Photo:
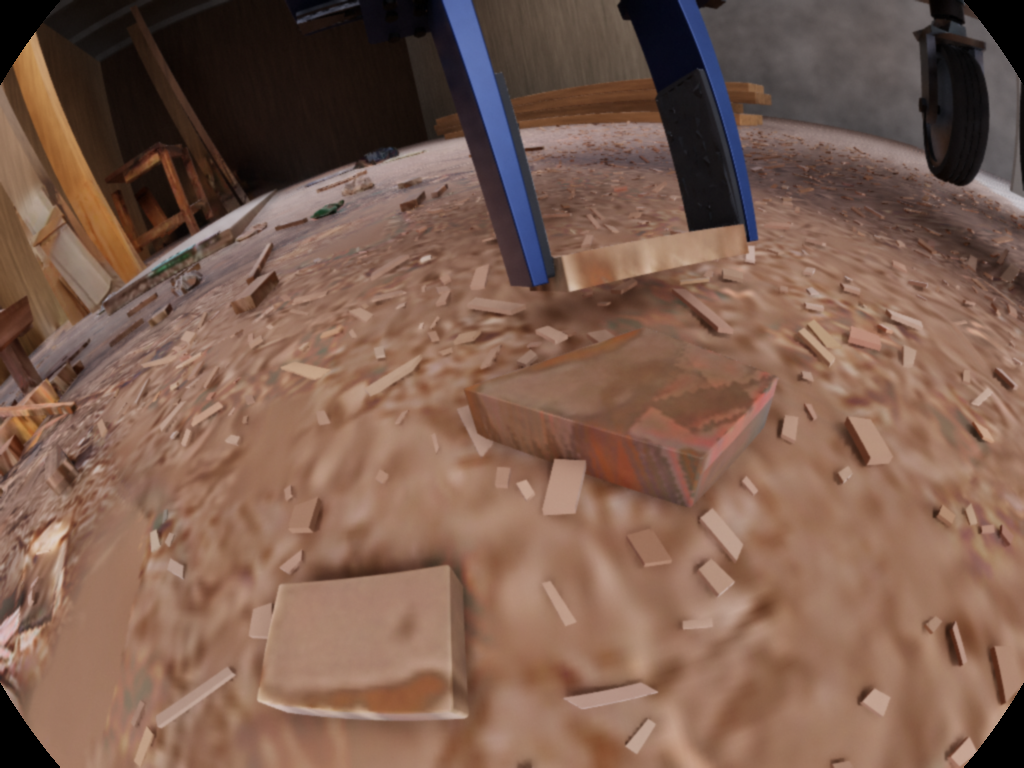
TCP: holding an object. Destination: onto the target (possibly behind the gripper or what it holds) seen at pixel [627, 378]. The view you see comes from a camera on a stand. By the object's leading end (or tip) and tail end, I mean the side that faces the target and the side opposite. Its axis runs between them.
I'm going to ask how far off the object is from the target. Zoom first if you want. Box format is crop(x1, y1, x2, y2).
crop(370, 80, 930, 640)
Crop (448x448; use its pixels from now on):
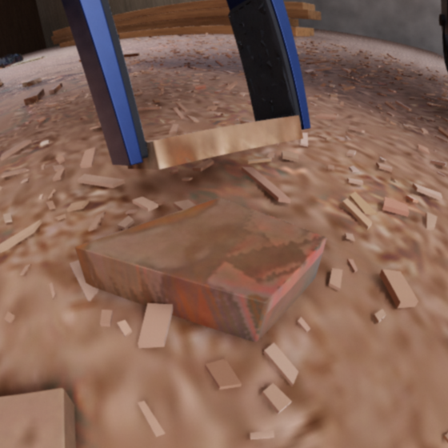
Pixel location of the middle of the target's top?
(205, 238)
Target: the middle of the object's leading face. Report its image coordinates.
(215, 152)
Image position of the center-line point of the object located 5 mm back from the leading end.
(212, 137)
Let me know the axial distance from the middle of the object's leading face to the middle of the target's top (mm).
5.9
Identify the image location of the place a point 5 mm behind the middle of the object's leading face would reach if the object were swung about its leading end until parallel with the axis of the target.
(214, 138)
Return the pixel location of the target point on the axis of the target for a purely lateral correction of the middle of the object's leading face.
(205, 219)
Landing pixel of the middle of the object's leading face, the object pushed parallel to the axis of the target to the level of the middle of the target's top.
(215, 167)
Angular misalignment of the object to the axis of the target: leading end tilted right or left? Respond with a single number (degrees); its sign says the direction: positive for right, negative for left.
9.7
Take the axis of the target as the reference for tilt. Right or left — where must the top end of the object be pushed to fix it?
It must be pushed to the right.
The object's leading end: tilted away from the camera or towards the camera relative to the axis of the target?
towards
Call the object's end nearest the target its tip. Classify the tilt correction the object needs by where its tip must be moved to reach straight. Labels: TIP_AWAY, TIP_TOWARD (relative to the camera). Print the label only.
TIP_AWAY
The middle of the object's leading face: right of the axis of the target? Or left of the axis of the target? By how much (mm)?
3.1 mm right
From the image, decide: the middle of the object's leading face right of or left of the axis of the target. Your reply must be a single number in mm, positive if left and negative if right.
-3.1
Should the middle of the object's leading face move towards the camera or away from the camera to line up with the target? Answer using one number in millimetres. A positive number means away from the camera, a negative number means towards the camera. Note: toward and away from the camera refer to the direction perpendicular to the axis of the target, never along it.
-41.0
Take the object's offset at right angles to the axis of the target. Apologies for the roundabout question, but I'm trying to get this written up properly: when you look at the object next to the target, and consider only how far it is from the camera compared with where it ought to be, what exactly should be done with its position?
Move it closer to the camera
